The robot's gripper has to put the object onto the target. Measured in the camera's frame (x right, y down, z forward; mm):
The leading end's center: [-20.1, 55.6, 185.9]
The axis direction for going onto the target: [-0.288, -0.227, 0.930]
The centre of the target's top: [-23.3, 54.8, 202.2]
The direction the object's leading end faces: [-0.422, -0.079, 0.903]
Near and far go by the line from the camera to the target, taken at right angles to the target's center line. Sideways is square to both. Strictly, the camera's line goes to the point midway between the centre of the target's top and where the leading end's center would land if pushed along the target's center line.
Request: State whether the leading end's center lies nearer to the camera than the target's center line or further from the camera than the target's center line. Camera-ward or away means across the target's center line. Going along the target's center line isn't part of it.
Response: Nearer
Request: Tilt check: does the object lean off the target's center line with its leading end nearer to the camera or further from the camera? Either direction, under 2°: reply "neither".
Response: Further
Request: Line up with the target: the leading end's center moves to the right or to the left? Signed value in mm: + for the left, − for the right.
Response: -0.7
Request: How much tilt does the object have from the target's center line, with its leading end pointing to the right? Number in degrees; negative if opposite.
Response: -10
